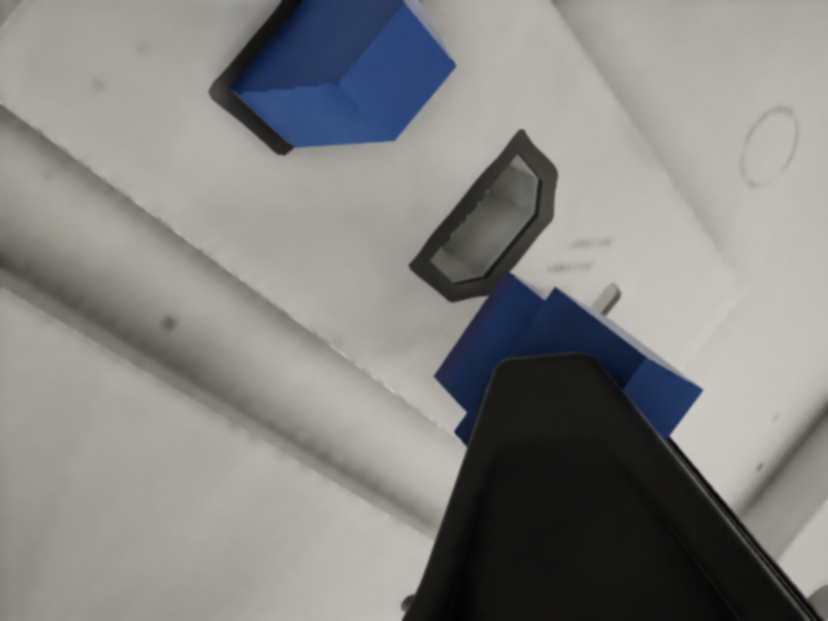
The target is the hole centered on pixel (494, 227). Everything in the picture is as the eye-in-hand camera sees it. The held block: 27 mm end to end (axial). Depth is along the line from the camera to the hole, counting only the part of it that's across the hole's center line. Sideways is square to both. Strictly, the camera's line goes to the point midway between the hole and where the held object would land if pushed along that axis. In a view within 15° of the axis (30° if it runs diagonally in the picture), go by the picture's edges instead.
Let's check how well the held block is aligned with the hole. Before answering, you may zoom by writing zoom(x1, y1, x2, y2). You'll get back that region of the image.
zoom(210, 110, 670, 570)
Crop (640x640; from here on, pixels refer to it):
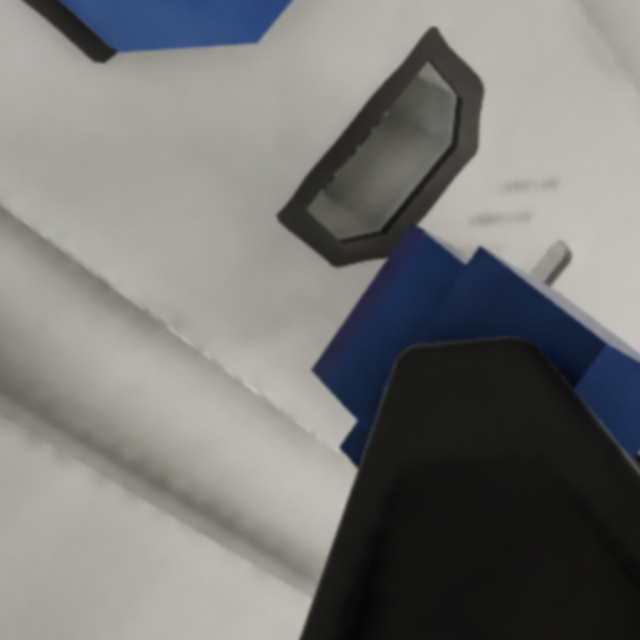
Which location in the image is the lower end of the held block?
[388, 311]
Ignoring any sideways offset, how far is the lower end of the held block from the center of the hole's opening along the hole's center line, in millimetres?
8.7 mm
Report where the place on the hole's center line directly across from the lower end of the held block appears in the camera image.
[450, 195]
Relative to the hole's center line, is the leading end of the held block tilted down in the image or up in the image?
up
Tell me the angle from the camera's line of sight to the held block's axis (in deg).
45°
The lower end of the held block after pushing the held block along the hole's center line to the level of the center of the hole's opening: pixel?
[337, 273]
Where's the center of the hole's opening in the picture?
[395, 163]
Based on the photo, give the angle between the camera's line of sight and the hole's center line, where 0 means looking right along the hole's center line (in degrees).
42°
